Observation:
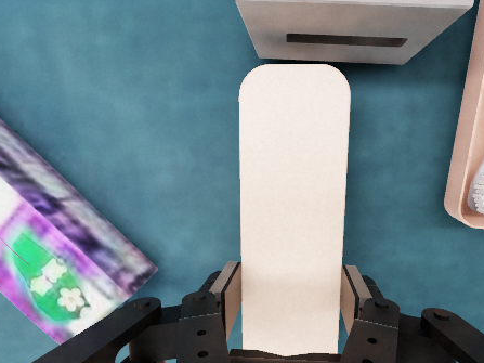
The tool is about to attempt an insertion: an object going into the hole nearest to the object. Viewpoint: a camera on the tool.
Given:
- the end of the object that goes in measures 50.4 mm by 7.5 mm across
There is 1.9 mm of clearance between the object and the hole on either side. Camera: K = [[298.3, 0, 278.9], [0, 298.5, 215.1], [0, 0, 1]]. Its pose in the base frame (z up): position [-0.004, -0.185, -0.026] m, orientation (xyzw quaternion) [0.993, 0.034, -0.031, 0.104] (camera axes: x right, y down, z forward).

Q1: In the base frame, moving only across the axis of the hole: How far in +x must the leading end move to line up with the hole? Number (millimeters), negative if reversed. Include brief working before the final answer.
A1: Move right ≈ 21.7 mm, along [1.00, 0.00, 0.04]
Move away from the camera ≈ 7.6 mm, along [0.04, 0.00, -1.00]
x: 21.7 × 1.0 + 7.6 × 0.04 = 22.0 mm
=> 22.0

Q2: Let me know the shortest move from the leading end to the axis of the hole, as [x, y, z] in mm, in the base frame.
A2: [22.0, 0.0, -6.8]

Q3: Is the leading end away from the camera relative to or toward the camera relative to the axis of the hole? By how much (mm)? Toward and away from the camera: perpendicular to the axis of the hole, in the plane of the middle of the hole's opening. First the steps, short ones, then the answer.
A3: Leading end at [294, 65], hole at [344, 40]
Gap along the axis ≈ 13.4 mm
Pushed straight in, it lands at [296, 32]
Its miss has a component of 6.4 px toward the camera
Scale that way ≈ 0.85 px/mm
Offset = 6.4 / 0.85 = 7.5 mm
=> 7.5 mm toward

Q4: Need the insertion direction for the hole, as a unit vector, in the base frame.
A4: [0.00, 1.00, 0.00]

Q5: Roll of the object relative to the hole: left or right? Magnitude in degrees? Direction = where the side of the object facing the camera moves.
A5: 0 deg

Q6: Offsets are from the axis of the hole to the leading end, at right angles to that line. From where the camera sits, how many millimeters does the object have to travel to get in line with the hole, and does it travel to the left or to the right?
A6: 21.7 mm, to the right

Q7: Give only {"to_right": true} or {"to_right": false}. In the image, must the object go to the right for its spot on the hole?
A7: {"to_right": true}

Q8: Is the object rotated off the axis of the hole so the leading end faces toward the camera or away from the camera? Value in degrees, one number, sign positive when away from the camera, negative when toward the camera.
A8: 1

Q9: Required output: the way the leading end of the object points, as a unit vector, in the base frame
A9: [-0.05, 1.00, -0.02]

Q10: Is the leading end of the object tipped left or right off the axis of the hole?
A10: Left

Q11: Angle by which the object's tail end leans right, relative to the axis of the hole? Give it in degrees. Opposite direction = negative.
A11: 3
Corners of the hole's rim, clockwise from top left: [285, 33], [409, 38], [400, 47], [286, 42]
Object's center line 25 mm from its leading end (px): [293, 123]
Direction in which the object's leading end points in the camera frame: [0.01, -0.98, -0.19]
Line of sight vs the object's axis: 74 deg
